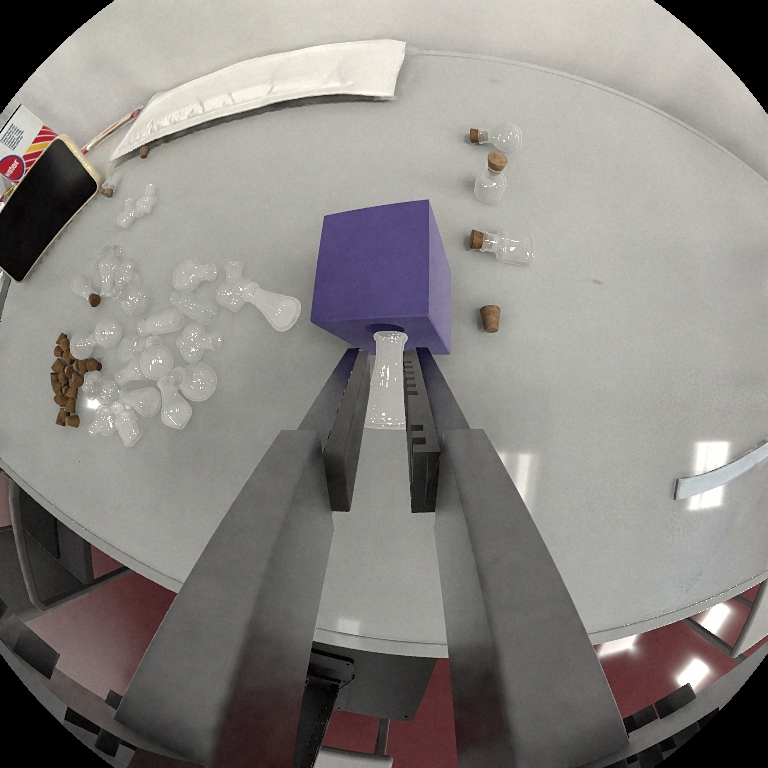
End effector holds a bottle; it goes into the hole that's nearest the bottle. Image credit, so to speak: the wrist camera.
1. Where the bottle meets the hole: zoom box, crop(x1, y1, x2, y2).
crop(280, 260, 460, 440)
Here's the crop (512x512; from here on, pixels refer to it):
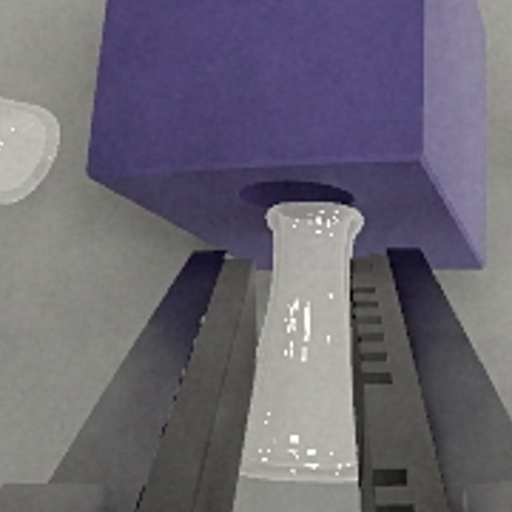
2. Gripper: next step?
Move the bottle 2.2 mm to the left and 4.0 mm toward the viewer. Then guide it straight in.
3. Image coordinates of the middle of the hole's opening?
(295, 197)
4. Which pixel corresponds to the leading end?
(315, 211)
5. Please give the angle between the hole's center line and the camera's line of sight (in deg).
75
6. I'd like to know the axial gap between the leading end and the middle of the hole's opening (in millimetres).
0.3
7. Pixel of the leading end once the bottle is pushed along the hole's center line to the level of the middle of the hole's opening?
(315, 208)
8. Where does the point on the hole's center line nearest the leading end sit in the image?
(295, 200)
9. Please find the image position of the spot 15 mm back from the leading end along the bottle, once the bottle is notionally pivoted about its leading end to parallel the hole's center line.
(308, 350)
